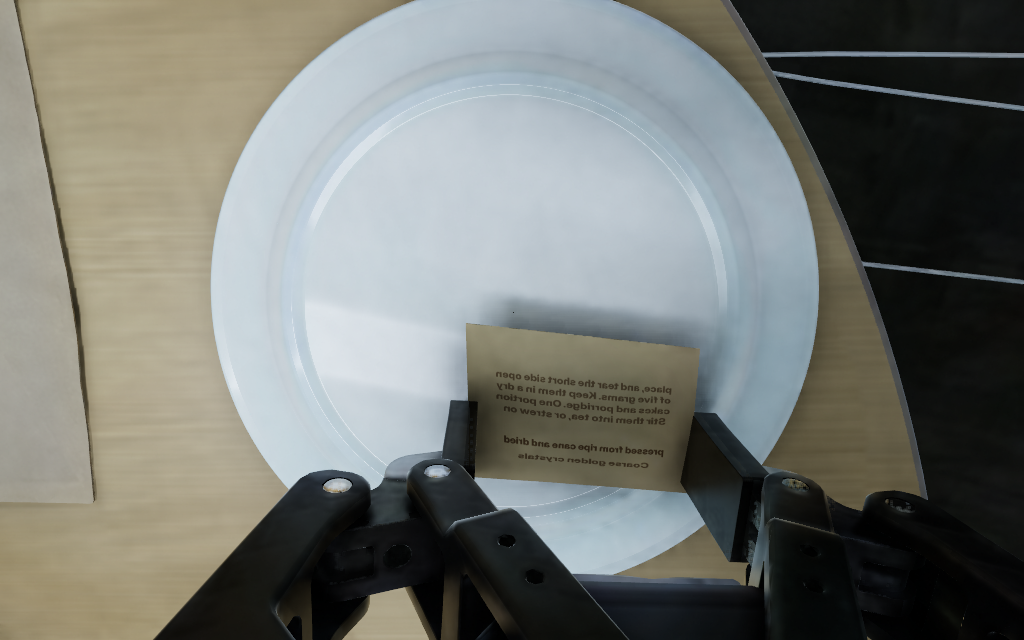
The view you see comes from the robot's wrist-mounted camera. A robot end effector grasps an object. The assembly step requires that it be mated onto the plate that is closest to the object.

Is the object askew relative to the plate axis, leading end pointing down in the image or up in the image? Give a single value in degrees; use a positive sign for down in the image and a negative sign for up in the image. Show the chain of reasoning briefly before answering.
Leading end at [576, 410]
10 mm back along its center line: [580, 430]
If it were straight, that would be at [579, 421]
The difference has a component of 9.2 px down in the image
At about 3.79 px/mm, that's 9.2 / 3.79 = 2.4 mm
Its rear end leans asin(2.4 / 10) = 14° that way, so its leading end points up in the image
So: -14
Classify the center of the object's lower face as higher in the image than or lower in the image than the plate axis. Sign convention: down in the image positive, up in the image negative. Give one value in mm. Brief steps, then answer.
Leading end at [576, 410], plate at [507, 310]
Gap along the axis ≈ 17.0 mm
Pushed straight on, it lands at [572, 394]
Its miss has a component of 83.7 px down in the image
Scale that way ≈ 3.31 px/mm
Offset = 83.7 / 3.31 = 25.3 mm
So: +25.3
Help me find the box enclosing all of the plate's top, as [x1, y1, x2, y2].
[275, 65, 746, 531]
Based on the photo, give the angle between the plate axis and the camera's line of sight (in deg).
7
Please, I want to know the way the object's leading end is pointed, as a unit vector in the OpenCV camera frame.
[-0.01, -0.37, 0.93]
